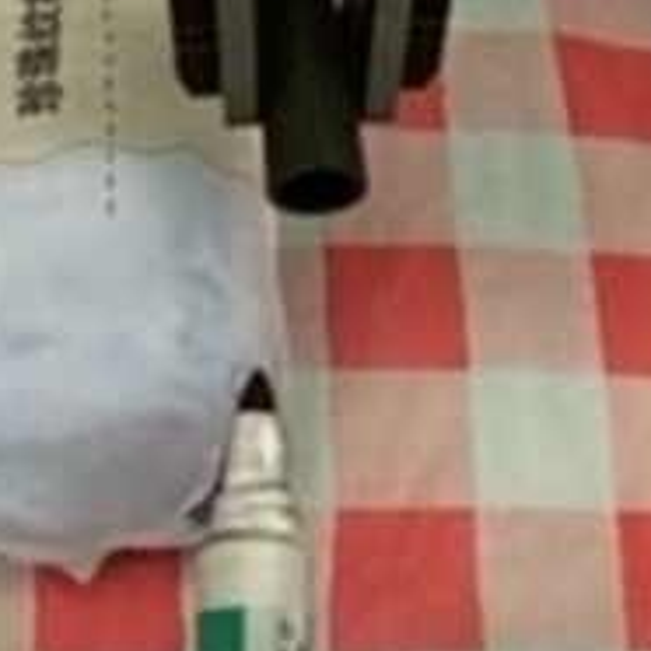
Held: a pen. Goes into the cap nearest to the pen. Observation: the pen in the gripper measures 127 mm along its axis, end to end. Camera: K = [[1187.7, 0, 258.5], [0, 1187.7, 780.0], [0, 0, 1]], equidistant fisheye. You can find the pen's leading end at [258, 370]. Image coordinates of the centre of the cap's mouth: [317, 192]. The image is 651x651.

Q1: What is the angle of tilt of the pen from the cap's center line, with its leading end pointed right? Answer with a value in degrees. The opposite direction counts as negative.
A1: +5
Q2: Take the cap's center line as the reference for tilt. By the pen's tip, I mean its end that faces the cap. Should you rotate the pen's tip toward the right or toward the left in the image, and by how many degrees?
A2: Toward the left, 5°
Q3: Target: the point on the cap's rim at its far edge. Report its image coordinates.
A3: [318, 211]
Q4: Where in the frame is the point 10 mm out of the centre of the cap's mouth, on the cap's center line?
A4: [323, 247]
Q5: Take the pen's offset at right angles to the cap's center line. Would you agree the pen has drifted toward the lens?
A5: Yes
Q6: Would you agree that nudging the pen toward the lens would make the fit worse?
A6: Yes
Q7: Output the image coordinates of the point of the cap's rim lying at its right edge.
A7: [358, 189]
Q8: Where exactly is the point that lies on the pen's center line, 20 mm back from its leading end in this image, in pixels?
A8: [256, 505]
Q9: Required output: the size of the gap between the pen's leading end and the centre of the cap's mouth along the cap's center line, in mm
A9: 32.9
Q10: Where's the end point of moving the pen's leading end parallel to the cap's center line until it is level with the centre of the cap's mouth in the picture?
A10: [241, 172]
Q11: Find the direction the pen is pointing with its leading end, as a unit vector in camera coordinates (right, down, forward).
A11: [0.01, -1.00, 0.03]
